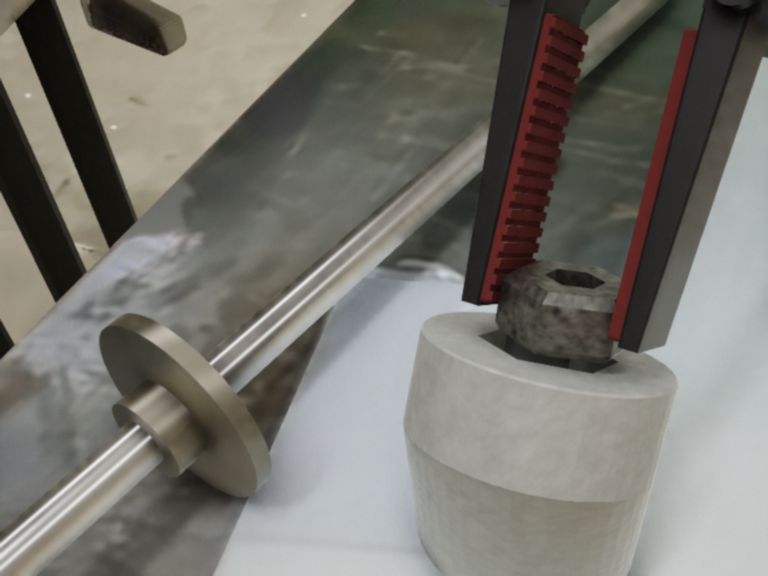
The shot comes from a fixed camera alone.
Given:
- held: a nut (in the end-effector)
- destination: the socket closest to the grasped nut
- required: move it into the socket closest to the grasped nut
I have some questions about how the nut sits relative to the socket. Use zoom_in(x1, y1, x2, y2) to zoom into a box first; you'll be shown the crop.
zoom_in(410, 150, 750, 490)
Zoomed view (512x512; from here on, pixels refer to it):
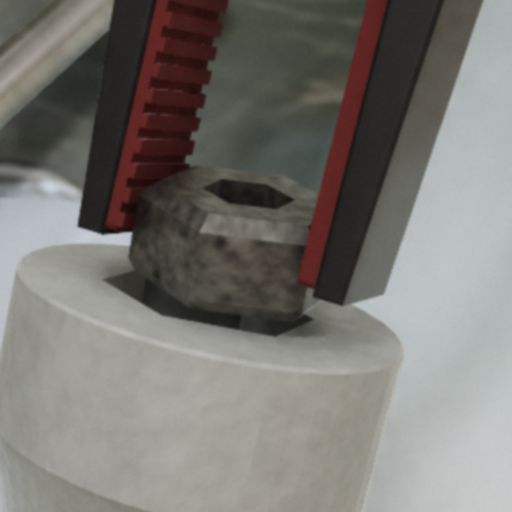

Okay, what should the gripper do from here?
Swing the nut's rear end 2.4° right and 7.0° away from the camera, pivoting on its leading end. Shift the nut 3.3 mm left and 1.3 mm away from the camera. Then guide it straight in.
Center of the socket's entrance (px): (207, 299)
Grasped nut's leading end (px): (232, 282)
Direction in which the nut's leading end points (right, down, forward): [-0.11, 0.94, 0.32]
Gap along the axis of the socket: 4.0 mm
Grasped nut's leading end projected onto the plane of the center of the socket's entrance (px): (227, 305)
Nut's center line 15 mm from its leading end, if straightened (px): (252, 194)
